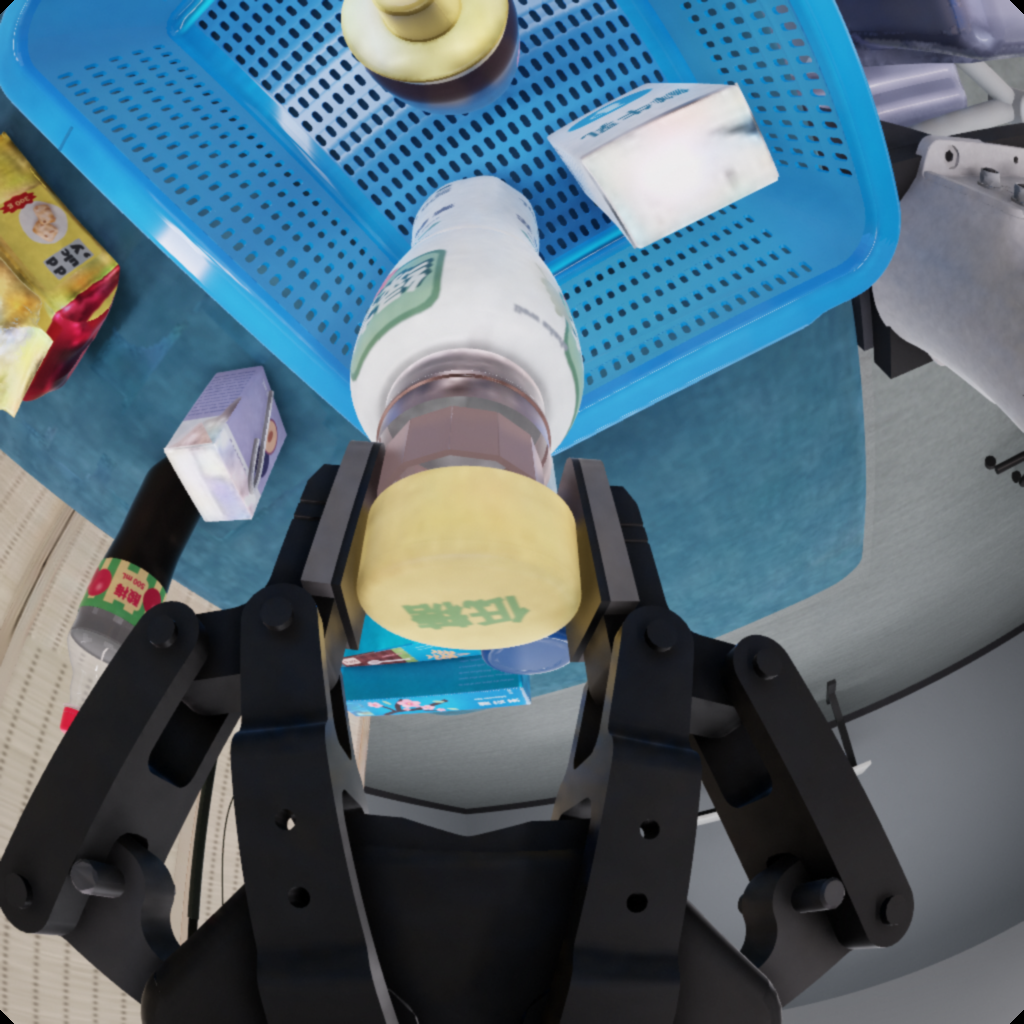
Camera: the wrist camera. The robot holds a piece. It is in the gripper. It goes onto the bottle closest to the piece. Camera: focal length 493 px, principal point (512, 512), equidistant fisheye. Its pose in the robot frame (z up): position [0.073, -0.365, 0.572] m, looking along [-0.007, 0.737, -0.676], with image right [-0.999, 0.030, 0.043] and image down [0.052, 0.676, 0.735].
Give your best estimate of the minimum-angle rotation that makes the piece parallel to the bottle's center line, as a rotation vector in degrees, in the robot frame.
[6, -2, 0]

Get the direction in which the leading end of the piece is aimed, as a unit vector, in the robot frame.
[-0.04, -0.11, -0.99]

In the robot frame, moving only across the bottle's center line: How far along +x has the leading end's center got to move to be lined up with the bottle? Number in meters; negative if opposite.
0.002

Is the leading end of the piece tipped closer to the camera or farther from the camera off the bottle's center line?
closer

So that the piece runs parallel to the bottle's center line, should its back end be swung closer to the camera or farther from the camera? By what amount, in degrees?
closer, 6°

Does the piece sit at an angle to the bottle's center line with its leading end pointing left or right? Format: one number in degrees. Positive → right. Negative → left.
1
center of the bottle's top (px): (460, 515)
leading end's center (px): (471, 534)
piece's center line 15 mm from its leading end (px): (468, 604)
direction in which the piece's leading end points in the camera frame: [-0.01, -0.80, 0.59]
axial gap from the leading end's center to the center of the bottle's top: 0.005 m
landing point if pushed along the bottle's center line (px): (471, 516)
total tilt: 6°
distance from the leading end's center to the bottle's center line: 0.002 m
